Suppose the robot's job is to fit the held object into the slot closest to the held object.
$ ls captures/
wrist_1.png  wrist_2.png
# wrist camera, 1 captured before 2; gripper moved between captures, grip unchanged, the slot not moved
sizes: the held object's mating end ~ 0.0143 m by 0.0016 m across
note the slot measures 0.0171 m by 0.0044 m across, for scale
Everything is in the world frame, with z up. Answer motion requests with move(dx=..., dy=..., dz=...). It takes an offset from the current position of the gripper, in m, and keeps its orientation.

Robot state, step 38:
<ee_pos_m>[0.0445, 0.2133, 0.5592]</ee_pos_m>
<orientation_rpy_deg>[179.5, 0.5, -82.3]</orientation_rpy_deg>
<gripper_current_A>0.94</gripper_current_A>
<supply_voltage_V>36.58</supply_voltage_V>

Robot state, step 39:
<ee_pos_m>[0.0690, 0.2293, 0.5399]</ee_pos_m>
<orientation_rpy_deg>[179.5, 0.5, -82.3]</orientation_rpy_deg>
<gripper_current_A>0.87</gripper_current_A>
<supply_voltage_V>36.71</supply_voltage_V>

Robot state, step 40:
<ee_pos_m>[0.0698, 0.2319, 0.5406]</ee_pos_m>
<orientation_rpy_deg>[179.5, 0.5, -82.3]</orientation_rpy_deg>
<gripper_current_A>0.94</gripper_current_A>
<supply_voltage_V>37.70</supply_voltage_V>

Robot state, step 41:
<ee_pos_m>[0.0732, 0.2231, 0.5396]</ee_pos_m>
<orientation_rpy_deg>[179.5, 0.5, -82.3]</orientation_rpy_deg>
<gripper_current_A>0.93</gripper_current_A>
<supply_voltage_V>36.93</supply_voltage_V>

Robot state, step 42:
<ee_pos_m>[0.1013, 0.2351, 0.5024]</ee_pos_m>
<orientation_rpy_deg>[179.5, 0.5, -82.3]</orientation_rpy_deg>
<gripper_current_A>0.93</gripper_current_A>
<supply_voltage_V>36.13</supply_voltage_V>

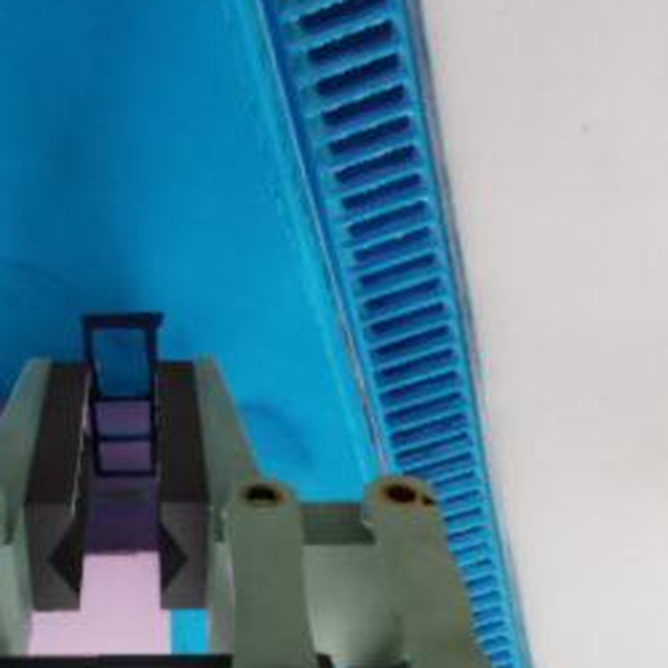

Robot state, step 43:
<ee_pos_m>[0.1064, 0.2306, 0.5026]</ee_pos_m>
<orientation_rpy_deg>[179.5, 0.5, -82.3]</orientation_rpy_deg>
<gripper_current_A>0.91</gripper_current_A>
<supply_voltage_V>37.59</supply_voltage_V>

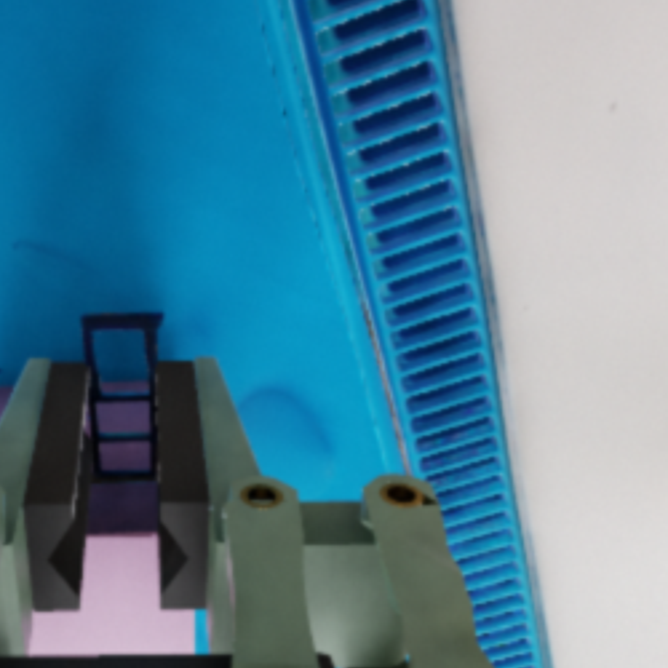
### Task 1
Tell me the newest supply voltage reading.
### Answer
37.59 V
